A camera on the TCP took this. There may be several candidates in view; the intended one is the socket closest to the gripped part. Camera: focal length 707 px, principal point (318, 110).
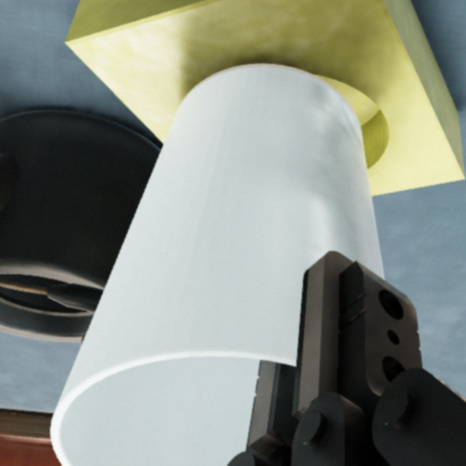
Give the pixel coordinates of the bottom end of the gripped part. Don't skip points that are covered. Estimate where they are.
(267, 141)

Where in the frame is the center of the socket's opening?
(293, 135)

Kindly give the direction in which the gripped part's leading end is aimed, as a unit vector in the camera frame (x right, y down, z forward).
[0.01, -0.60, 0.80]

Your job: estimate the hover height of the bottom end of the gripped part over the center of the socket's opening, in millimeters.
9.5

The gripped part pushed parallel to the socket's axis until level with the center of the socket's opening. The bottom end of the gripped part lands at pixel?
(270, 119)

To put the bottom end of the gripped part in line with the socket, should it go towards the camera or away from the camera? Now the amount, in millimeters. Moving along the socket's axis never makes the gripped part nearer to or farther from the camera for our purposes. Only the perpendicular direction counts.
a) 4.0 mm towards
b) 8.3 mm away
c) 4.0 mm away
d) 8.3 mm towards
b

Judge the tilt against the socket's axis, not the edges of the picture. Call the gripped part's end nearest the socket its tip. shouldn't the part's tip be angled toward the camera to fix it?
yes

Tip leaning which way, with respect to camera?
Away from the camera.

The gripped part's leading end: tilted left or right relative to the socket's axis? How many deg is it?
0 degrees
